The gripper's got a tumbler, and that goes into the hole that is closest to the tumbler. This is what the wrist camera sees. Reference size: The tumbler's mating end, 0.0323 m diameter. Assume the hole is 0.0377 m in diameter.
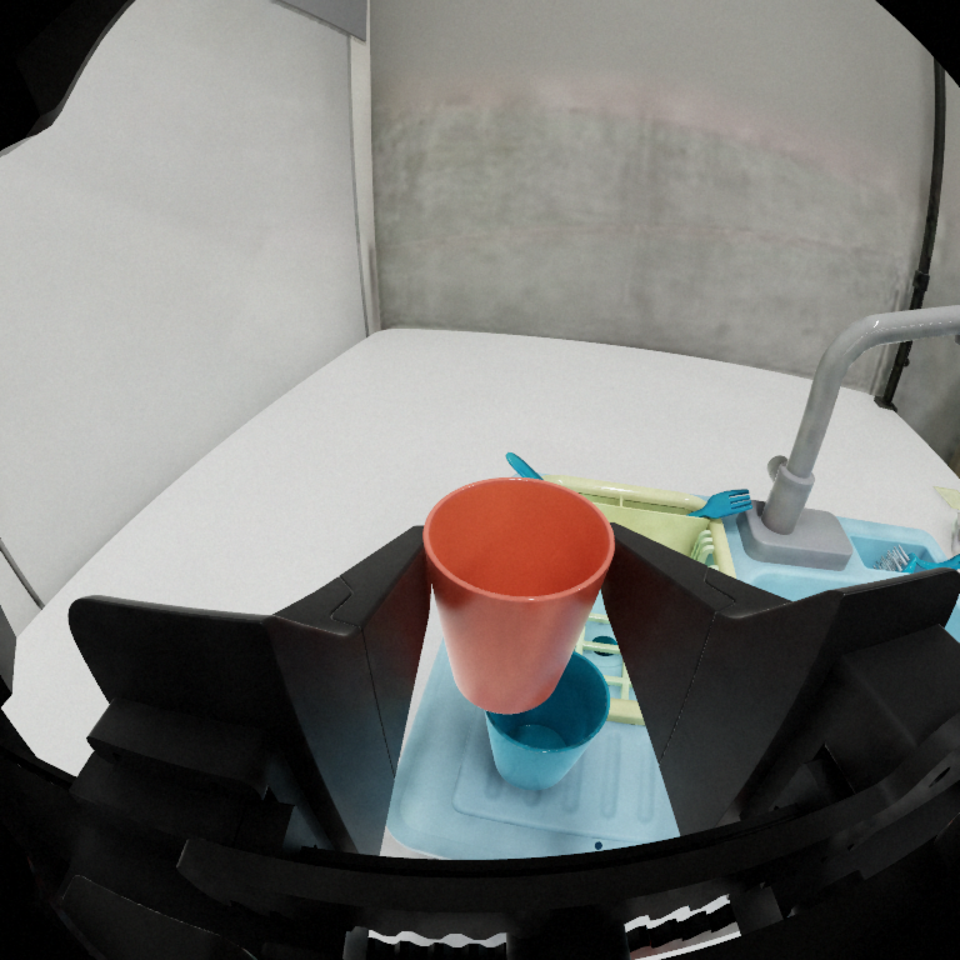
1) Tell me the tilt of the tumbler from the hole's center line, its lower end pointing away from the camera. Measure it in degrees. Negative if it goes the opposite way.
-0.8
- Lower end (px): [506, 669]
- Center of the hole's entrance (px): [547, 695]
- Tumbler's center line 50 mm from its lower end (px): [518, 539]
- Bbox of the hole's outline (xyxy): [487, 647, 606, 748]
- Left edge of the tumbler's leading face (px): [453, 660]
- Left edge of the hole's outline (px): [487, 687]
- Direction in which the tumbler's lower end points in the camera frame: [-0.02, 0.84, 0.55]
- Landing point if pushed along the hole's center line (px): [504, 695]
